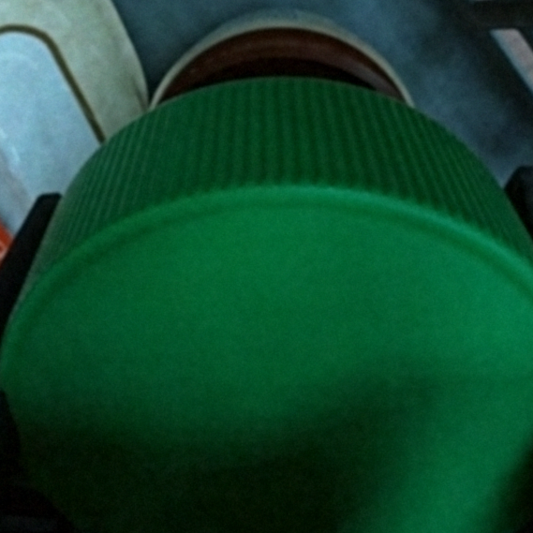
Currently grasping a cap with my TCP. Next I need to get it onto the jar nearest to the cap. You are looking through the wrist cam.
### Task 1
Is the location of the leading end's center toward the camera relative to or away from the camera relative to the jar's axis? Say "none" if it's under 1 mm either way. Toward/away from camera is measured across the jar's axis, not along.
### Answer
away
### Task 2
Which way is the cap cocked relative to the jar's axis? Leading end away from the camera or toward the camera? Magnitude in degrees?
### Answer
toward, 14°
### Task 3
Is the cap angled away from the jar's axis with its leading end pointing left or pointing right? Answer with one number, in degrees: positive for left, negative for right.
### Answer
1
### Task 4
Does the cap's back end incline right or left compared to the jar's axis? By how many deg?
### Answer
right, 1°
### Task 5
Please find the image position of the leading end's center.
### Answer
(276, 291)
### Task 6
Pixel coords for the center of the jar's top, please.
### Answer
(278, 203)
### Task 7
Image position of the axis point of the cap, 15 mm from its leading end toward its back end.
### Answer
(280, 371)
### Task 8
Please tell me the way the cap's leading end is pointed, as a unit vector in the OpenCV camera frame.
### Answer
[0.07, -0.47, 0.88]
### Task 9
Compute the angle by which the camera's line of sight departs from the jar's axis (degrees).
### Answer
19°
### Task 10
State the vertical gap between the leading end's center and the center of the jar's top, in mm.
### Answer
27.4 mm
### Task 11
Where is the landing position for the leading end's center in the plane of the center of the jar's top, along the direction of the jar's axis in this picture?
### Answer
(275, 224)
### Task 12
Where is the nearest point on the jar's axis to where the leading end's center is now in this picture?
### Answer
(279, 265)
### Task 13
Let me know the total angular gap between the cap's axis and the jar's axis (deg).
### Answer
14°
